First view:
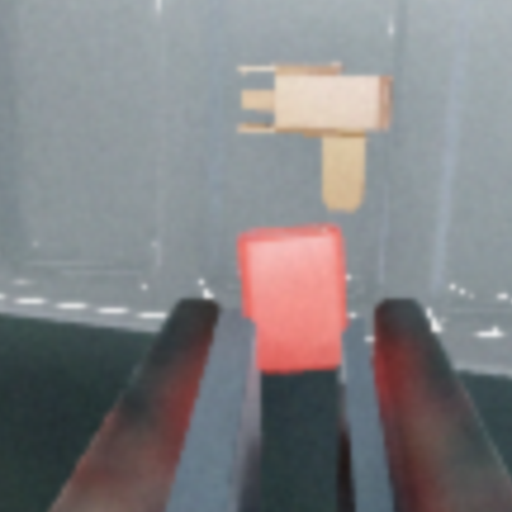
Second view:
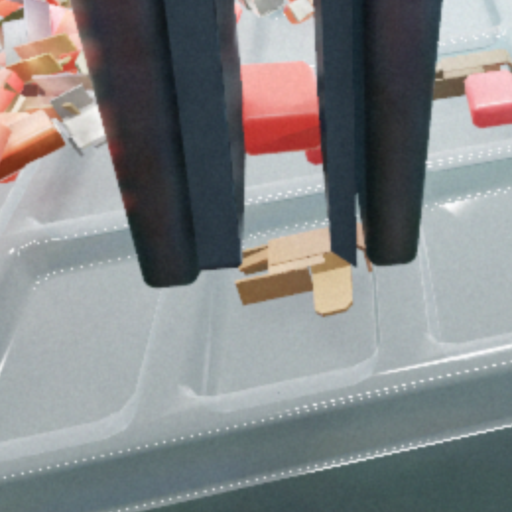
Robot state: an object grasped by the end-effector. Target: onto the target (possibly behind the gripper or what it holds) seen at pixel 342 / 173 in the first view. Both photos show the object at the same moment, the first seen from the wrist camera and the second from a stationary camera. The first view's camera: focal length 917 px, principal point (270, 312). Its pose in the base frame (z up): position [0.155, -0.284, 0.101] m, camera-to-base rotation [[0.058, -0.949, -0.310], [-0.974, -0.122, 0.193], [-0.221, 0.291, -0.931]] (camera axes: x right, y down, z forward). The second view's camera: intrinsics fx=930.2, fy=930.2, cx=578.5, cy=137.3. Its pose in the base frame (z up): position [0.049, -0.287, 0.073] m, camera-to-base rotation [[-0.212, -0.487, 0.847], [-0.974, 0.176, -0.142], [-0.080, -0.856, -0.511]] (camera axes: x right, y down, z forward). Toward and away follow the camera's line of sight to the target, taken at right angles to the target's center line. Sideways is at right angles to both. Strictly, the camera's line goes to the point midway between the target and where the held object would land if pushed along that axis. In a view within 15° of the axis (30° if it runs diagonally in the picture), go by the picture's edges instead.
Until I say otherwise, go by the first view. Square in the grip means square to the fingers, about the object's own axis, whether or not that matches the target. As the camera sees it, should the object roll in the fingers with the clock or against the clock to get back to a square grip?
with the clock
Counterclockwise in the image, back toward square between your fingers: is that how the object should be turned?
No
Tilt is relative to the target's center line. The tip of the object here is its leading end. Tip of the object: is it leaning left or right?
Left.
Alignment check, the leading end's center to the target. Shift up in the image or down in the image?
Up
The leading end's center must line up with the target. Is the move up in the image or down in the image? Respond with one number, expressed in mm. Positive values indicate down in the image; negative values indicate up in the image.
-6
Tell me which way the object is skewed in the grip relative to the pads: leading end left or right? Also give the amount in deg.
0°
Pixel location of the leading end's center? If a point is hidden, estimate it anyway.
(295, 290)
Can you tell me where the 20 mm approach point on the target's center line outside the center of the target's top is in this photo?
(307, 209)
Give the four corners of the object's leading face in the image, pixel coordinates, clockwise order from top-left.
(240, 227), (340, 220), (348, 350), (253, 356)
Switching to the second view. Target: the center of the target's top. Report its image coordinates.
(332, 289)
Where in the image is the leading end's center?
(279, 128)
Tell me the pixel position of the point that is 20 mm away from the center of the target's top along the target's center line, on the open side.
(291, 143)
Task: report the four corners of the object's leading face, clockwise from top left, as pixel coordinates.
(233, 104), (315, 98), (329, 152), (239, 161)
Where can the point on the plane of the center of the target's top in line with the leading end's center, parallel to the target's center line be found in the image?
(334, 321)
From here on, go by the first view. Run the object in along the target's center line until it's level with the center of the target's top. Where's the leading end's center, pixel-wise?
(341, 227)
